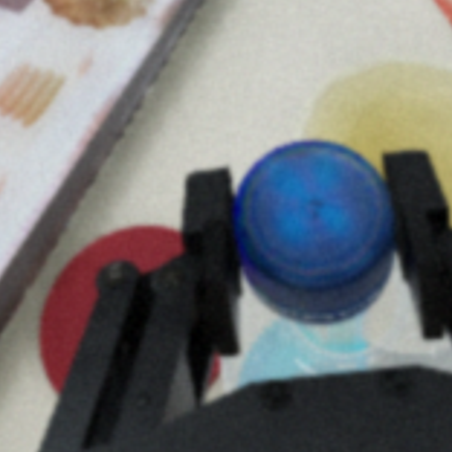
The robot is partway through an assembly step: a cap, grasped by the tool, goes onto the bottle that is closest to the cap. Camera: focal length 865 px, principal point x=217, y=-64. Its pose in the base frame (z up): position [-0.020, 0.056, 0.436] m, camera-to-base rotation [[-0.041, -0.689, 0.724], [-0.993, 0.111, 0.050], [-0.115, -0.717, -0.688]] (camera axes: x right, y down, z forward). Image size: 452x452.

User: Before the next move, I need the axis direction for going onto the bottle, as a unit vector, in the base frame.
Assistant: [0.00, 0.00, -1.00]
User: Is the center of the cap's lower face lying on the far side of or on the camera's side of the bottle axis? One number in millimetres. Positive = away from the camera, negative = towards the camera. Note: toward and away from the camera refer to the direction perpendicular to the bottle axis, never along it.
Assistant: -7.0
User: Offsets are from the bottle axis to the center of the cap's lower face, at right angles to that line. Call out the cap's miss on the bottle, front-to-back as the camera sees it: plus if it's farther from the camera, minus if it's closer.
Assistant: -7.0 mm
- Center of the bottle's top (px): x=340, y=265
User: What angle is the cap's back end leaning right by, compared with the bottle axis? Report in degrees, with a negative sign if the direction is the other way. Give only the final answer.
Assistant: 0
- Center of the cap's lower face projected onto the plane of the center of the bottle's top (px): x=319, y=296
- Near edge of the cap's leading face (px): x=319, y=326
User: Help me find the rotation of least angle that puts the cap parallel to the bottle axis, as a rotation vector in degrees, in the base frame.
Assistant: [0, 1, 0]
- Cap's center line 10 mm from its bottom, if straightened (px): x=314, y=223
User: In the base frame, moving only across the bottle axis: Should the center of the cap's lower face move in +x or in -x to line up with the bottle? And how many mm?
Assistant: +x, 6.6 mm
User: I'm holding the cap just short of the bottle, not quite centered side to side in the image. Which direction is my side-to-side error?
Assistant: Leftward.
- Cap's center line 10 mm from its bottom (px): x=313, y=224
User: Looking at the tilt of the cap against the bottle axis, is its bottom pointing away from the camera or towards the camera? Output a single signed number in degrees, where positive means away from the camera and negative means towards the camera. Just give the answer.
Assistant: +1
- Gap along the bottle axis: 23.2 mm
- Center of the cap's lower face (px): x=315, y=247
